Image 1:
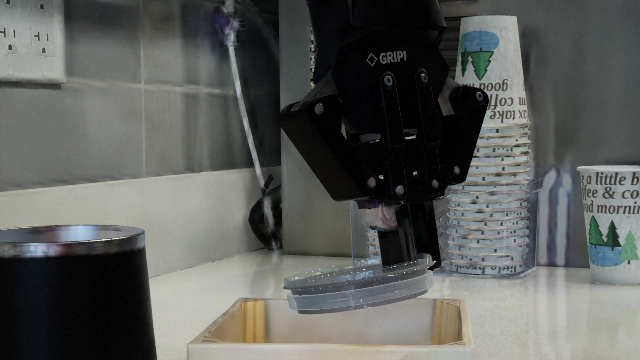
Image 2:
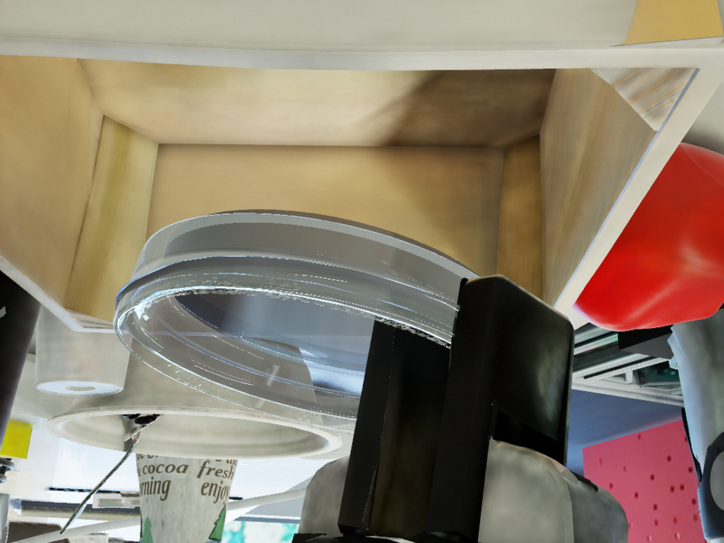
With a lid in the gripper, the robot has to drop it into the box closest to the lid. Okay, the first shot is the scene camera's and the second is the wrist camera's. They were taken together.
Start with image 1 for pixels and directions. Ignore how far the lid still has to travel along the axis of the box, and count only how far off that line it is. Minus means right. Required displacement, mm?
11.2 mm

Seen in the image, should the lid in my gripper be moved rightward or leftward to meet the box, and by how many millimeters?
Leftward, 11.2 mm

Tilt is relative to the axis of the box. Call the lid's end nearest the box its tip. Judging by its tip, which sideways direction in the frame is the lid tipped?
Right

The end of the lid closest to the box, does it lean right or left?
It leans right.

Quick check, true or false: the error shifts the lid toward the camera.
True

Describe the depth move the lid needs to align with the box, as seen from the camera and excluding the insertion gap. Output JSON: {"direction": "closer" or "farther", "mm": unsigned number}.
{"direction": "farther", "mm": 2.8}

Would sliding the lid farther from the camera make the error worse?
No

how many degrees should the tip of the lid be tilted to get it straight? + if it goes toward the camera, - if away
-3.8°
